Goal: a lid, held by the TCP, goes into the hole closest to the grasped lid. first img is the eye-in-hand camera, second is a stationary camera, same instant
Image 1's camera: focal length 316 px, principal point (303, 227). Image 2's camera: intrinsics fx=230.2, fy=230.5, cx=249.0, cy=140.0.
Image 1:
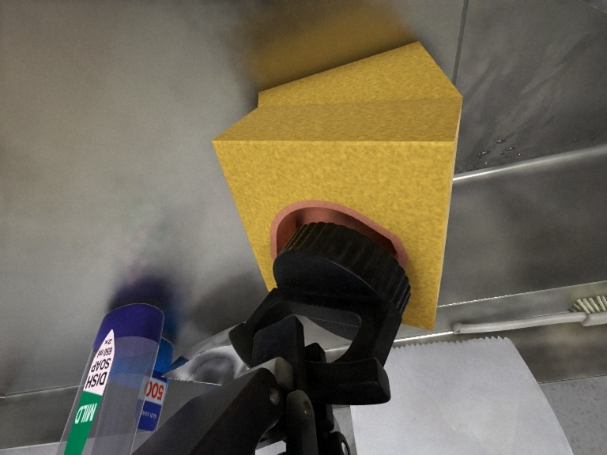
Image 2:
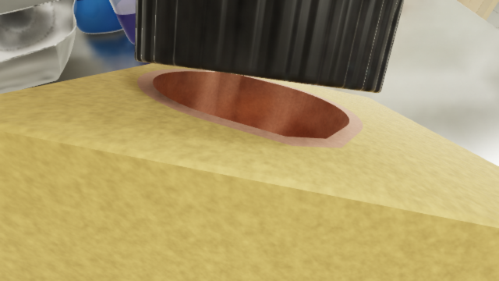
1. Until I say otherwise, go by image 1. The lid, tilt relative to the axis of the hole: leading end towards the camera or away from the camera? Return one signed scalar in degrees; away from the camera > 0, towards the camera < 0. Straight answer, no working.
-7

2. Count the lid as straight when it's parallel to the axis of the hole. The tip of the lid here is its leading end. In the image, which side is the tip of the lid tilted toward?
Right

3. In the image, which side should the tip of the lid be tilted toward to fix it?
Left

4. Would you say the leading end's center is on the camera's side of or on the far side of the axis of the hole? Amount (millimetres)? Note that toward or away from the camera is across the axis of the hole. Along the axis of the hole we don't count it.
5 mm to the camera's side

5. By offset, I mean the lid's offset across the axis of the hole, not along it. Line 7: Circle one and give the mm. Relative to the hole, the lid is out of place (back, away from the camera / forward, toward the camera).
Forward, toward the camera, 5 mm
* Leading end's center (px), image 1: (346, 270)
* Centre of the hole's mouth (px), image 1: (330, 257)
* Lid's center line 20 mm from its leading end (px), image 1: (329, 299)
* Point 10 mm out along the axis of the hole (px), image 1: (324, 269)
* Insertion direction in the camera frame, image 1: [0.40, -0.62, 0.68]
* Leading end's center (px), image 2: (257, 77)
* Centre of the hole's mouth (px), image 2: (254, 93)
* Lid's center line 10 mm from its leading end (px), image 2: (262, 43)
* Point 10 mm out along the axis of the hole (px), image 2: (259, 66)
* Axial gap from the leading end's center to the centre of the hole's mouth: 8 mm
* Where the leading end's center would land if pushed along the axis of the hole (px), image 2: (252, 101)
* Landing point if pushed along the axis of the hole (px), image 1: (350, 260)

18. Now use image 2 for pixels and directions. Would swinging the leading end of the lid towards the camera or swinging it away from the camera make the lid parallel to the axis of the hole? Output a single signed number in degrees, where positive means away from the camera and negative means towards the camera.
8

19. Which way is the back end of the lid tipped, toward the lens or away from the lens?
Away from the lens
